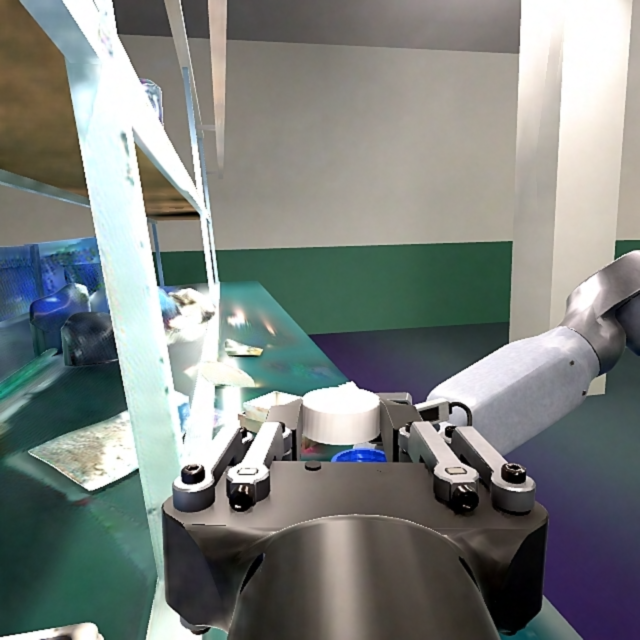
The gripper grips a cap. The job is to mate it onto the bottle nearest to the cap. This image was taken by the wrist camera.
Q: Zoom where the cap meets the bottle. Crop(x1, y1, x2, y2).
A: crop(280, 330, 440, 490)
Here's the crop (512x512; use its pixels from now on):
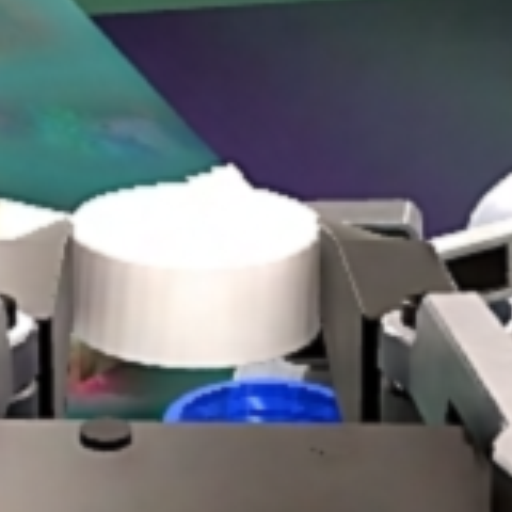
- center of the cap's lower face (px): (194, 318)
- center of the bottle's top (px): (267, 421)
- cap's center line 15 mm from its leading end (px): (194, 218)
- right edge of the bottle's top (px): (373, 421)
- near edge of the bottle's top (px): (270, 472)
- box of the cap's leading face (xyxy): [67, 275, 322, 369]
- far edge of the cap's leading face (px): (196, 274)
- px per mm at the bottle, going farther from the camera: 3.2
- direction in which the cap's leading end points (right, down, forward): [0.00, 0.99, 0.15]
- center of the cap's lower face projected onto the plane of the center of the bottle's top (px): (196, 409)
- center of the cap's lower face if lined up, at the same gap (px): (266, 329)
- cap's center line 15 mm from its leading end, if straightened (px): (192, 219)
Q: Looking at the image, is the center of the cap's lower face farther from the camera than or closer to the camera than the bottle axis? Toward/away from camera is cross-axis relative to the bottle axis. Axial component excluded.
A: farther
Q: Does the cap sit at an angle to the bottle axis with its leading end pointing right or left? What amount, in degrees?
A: left, 1°
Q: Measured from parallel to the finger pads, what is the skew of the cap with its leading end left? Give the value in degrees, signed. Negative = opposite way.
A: 0
